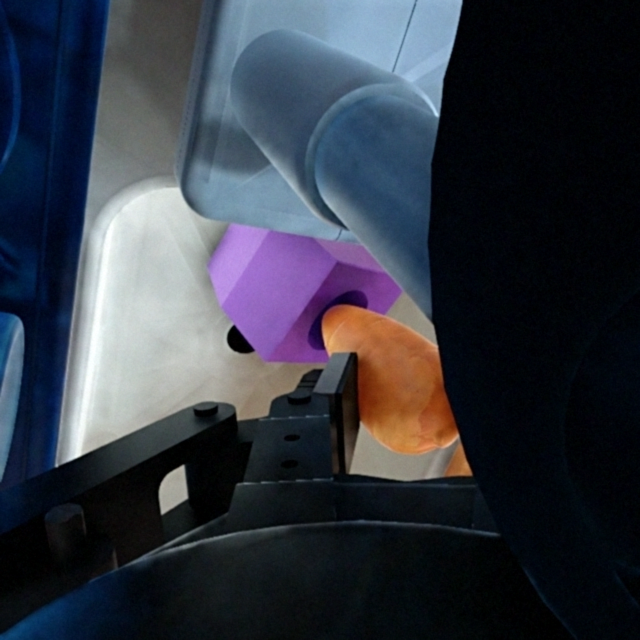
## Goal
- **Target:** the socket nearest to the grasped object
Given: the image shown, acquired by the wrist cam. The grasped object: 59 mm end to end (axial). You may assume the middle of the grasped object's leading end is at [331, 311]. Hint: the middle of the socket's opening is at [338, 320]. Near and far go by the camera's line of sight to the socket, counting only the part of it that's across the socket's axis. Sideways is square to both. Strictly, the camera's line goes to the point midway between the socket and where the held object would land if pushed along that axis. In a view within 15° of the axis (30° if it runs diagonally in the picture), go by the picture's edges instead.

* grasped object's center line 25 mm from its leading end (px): [376, 359]
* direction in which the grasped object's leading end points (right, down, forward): [-0.53, -0.59, 0.61]
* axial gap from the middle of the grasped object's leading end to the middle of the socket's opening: 1.7 mm
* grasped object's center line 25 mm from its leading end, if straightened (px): [380, 363]

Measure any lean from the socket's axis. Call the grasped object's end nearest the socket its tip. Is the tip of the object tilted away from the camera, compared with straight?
Yes

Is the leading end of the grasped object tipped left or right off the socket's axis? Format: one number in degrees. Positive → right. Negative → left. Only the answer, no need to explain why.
0

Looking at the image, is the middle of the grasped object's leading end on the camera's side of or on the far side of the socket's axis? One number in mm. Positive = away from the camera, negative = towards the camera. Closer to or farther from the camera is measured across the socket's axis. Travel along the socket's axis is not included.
-11.2

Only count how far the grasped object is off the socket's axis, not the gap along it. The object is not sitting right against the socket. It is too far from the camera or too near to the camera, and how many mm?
Too near to the camera, by 11.2 mm.
